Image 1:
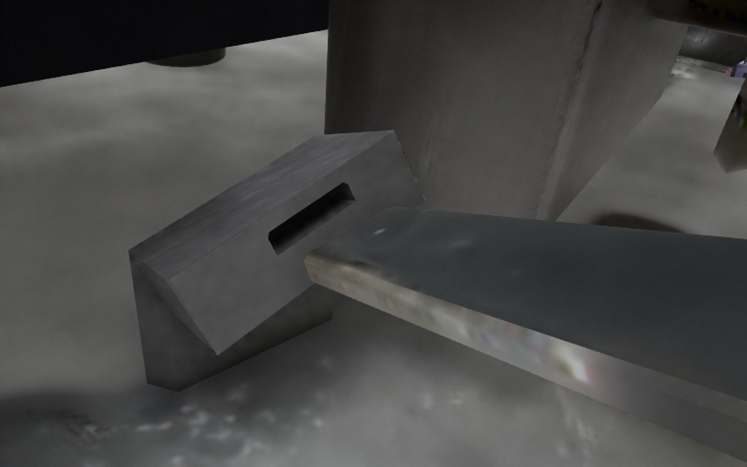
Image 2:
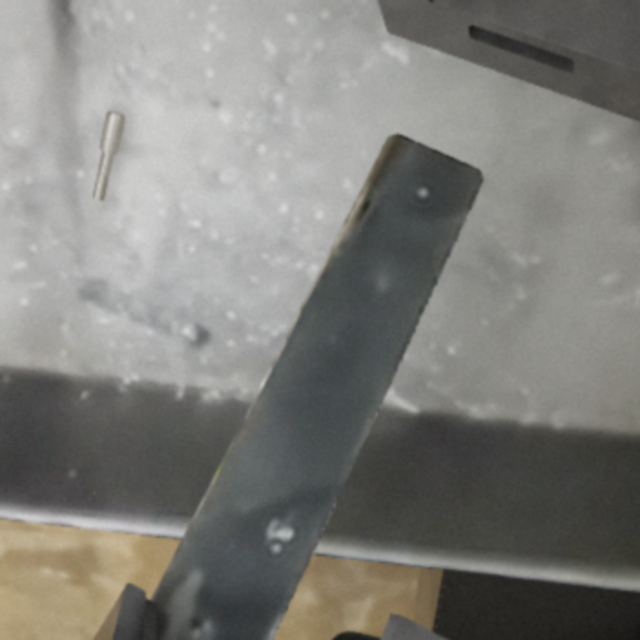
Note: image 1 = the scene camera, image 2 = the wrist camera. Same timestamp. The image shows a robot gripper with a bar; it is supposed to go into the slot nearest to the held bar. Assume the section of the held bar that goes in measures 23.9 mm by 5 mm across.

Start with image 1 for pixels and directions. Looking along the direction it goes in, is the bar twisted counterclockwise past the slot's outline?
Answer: No.
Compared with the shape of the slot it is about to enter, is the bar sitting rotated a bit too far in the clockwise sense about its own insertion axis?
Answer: Yes
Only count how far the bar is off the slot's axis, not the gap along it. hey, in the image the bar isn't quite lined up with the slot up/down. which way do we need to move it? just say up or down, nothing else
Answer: up
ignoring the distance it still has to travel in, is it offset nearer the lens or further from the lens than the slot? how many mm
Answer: nearer the lens, 5.2 mm
